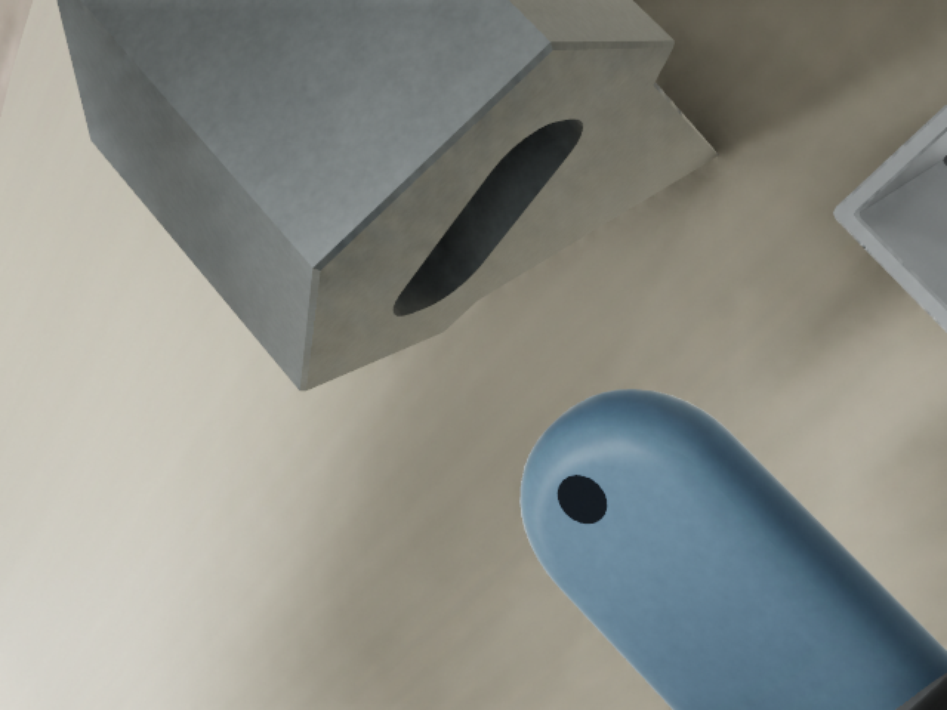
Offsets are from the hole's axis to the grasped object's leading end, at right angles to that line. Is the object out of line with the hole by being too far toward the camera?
Yes
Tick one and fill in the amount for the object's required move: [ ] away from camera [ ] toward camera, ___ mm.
Away from camera, 3 mm
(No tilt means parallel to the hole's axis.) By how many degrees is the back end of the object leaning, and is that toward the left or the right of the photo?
2°, toward the right.
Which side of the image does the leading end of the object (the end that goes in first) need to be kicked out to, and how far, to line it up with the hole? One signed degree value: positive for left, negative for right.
-2°
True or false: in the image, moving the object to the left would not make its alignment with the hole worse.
False
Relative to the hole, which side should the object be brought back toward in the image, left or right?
Right
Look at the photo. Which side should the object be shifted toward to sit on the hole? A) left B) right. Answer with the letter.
B
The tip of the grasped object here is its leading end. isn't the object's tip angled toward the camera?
yes
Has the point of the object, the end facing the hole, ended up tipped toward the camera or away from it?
Toward the camera
